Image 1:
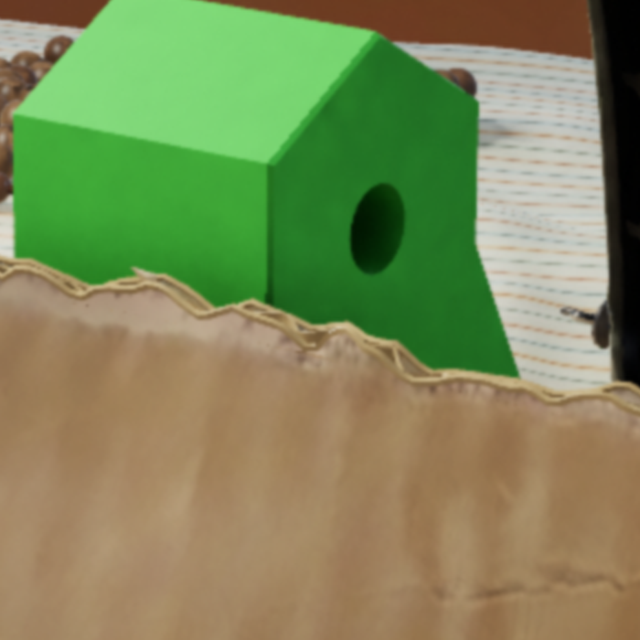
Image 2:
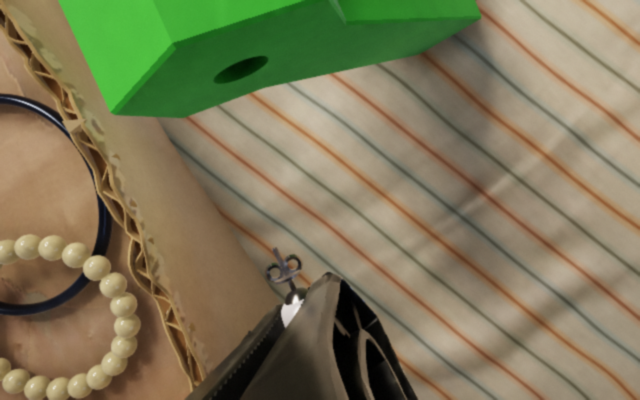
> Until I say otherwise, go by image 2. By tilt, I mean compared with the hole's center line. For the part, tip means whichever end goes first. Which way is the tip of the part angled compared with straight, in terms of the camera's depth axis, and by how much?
Toward the camera, 4.1°

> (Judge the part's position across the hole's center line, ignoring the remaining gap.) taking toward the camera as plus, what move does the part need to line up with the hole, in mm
+4 mm

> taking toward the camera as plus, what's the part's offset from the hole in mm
-4 mm

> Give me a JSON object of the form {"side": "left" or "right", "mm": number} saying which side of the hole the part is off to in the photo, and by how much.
{"side": "left", "mm": 7}
